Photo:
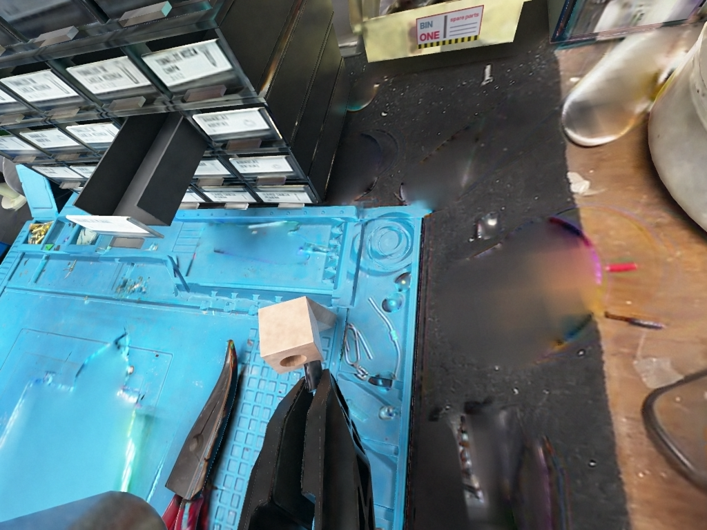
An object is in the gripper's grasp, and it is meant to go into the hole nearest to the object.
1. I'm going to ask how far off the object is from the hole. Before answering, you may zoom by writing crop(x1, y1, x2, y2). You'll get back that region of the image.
crop(250, 340, 360, 450)
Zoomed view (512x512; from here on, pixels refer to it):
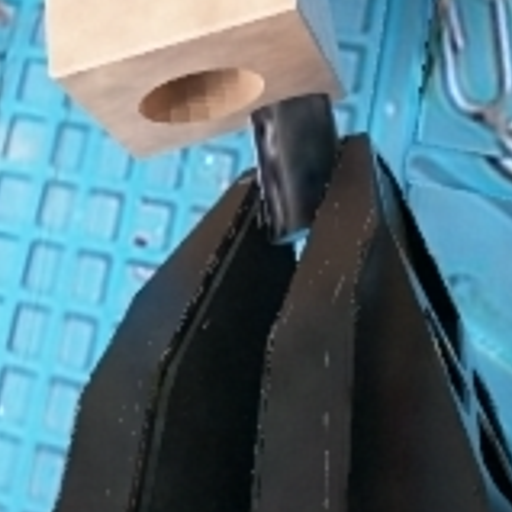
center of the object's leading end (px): (289, 106)
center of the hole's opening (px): (202, 97)
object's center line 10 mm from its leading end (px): (308, 206)
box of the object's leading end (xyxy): [248, 92, 330, 119]
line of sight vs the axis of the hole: 68°
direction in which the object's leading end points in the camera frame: [-0.26, -0.85, 0.46]
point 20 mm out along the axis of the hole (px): (227, 300)
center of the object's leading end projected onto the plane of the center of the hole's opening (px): (284, 78)
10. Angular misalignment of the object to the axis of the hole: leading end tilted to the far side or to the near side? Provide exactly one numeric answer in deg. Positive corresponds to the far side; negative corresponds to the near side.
-11
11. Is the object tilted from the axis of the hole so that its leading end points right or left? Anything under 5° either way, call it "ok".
ok
